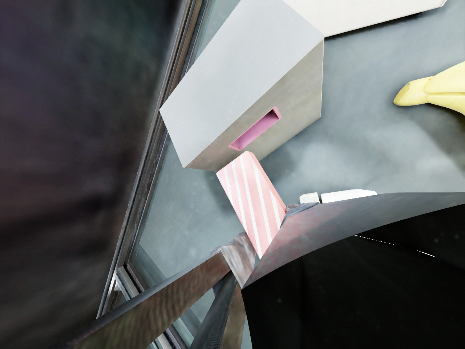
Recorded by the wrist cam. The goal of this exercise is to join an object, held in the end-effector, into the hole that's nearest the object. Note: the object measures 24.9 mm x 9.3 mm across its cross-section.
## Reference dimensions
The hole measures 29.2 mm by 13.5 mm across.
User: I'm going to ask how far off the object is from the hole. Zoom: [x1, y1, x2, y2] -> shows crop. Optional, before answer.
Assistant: [140, 100, 330, 290]
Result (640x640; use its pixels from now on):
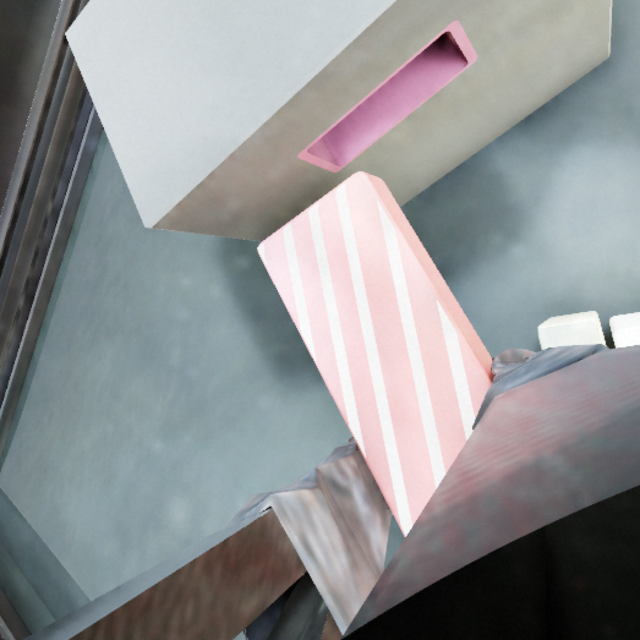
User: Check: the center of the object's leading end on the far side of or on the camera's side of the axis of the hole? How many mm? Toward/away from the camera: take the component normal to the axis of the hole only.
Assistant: Far side, 4.2 mm
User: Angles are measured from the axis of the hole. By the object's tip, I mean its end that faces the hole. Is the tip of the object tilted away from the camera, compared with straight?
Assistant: No
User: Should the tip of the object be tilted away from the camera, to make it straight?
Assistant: Yes
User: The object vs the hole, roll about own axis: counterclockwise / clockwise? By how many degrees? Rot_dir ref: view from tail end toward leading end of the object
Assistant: Clockwise, 1°
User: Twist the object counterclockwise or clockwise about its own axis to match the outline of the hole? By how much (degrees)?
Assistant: Counterclockwise, 1°
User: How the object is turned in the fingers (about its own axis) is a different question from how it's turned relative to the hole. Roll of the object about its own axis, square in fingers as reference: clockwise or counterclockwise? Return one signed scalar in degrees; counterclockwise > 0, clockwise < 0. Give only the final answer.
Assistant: -1
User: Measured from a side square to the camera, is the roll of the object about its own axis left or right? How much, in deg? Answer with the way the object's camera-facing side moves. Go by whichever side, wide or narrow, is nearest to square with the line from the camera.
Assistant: Left, 21°
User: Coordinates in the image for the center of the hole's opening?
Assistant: (387, 107)
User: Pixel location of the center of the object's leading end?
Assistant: (316, 210)
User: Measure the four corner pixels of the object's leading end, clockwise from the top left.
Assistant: (253, 246), (361, 166), (380, 174), (279, 246)
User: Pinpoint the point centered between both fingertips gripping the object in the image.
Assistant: (443, 416)
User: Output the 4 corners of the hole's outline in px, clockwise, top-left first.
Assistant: (304, 151), (448, 28), (469, 63), (340, 167)
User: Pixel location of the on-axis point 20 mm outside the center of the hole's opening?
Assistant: (449, 201)
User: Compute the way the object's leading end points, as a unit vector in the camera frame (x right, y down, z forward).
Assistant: [-0.47, -0.85, 0.23]
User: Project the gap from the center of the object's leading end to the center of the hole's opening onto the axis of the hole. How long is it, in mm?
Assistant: 7.6 mm
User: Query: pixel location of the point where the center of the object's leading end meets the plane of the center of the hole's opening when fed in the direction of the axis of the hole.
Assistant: (297, 177)
